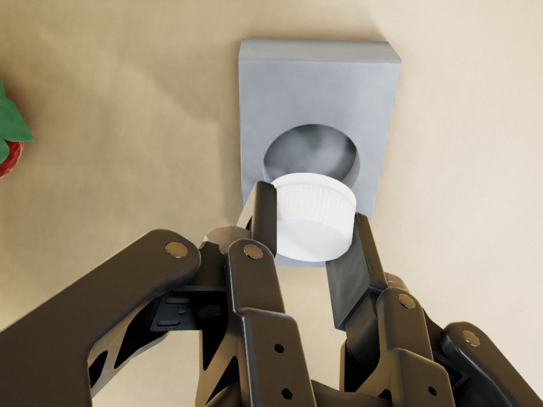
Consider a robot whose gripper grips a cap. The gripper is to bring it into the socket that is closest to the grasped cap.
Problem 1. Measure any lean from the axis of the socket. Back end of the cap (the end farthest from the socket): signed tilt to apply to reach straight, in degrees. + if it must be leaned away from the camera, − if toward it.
-21°

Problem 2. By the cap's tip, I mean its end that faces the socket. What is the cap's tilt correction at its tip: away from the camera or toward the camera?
The tip needs 21° away from the camera.

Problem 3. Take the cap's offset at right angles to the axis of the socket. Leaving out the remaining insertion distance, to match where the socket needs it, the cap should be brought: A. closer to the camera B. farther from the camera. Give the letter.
A

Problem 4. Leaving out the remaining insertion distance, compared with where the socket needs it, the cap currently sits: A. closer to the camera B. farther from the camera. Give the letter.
B

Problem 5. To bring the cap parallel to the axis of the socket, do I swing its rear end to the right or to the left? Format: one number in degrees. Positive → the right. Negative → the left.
13

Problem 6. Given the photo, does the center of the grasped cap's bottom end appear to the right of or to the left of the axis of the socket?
Left

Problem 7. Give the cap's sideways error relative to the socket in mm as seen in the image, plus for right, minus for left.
-2 mm

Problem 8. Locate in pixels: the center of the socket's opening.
(311, 168)

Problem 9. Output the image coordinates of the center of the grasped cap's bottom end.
(310, 199)

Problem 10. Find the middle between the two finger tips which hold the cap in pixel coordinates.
(302, 217)

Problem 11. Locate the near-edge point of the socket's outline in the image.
(305, 124)

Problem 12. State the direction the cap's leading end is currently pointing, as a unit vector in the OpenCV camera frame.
[0.17, -0.83, 0.53]

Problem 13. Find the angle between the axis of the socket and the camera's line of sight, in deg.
31

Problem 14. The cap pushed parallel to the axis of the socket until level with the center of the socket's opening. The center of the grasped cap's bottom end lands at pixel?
(307, 175)

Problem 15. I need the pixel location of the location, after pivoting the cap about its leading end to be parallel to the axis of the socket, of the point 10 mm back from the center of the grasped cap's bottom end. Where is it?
(312, 216)
